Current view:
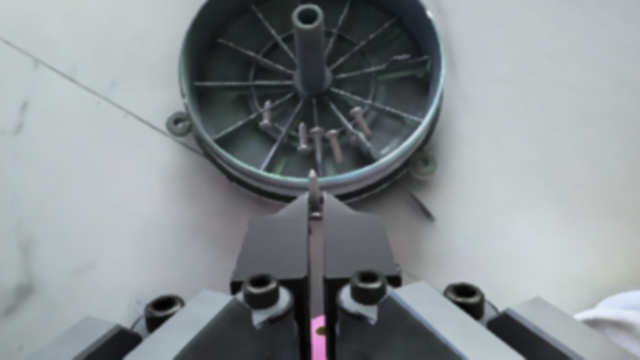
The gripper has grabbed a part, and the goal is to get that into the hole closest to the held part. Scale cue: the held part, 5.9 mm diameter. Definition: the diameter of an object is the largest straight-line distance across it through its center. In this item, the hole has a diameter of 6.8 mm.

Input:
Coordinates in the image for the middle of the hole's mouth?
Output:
(326, 330)

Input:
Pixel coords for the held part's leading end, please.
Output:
(316, 222)

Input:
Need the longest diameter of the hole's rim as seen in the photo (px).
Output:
22 px

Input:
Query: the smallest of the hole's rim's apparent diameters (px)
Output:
10 px

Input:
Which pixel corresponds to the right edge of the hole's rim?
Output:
(337, 329)

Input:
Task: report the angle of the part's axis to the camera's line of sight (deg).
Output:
88.9°

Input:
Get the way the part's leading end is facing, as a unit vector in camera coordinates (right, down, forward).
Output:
[0.09, 0.98, -0.19]

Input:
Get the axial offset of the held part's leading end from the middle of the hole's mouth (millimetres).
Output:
35 mm

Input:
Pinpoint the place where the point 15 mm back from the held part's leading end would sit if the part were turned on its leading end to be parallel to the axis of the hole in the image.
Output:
(312, 171)

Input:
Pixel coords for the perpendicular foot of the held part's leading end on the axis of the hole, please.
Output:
(317, 217)

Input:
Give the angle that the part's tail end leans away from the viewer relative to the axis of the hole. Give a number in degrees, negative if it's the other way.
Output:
11.4

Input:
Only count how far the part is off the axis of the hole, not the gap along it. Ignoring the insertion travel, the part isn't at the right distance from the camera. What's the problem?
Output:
It's too close to the camera.

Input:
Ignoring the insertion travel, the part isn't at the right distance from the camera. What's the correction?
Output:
Move it farther from the camera.

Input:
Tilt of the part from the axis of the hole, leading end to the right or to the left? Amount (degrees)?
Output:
Right, 0.1°

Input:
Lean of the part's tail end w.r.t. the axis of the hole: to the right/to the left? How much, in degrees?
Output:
Left, 0.1°

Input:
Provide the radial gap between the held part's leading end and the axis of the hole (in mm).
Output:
6 mm
